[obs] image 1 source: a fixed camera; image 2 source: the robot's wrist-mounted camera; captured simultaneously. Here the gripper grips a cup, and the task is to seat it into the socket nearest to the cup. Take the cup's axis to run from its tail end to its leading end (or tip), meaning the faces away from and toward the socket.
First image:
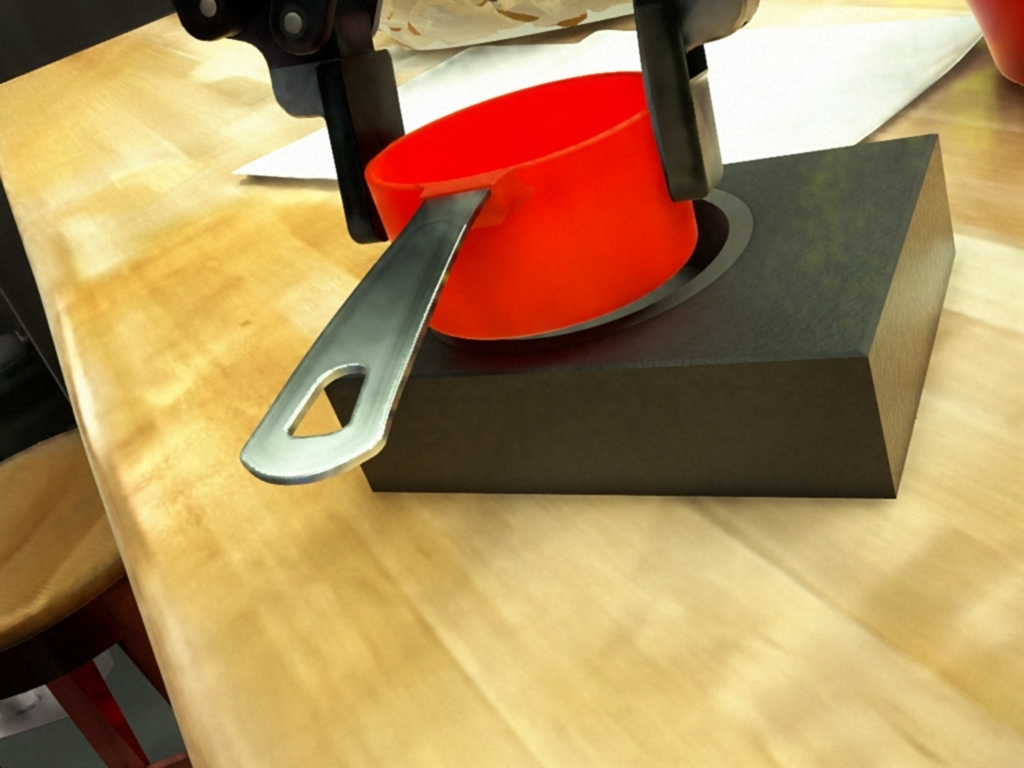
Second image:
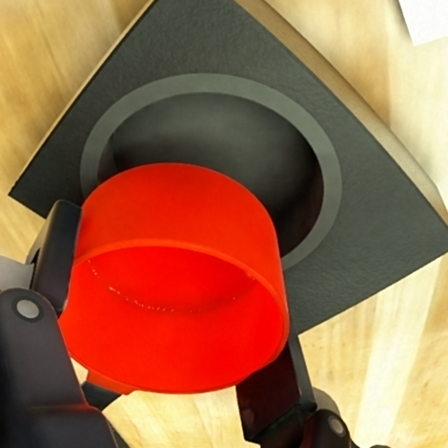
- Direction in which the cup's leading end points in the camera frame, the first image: [0.28, 0.86, 0.43]
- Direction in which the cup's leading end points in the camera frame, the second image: [0.12, -0.68, 0.72]
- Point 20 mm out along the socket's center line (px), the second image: (203, 245)
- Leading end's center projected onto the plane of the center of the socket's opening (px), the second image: (177, 231)

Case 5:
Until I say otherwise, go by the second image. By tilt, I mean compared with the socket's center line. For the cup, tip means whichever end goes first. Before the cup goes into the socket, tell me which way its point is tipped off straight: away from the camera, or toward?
Away

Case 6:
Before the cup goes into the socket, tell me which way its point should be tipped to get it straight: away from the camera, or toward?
Toward
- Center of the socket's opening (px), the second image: (209, 196)
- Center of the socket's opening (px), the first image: (584, 261)
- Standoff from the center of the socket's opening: 5.9 mm
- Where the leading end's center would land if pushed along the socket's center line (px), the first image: (565, 299)

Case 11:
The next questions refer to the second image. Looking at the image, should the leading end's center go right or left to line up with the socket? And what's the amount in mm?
7.6 mm right

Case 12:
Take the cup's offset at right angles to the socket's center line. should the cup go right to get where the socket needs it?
yes
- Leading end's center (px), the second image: (175, 245)
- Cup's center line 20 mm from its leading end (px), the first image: (531, 185)
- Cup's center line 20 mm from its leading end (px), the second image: (169, 295)
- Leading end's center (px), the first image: (557, 275)

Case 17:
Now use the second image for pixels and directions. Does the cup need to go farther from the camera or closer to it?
Closer to the camera, by 15.6 mm.

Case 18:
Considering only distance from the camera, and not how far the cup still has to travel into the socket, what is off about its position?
It is too far from the camera
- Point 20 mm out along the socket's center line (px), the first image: (557, 179)
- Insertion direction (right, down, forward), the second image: [0.16, -0.71, 0.69]

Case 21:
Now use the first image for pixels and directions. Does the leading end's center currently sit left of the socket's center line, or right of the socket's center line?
Left

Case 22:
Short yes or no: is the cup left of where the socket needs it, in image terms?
Yes
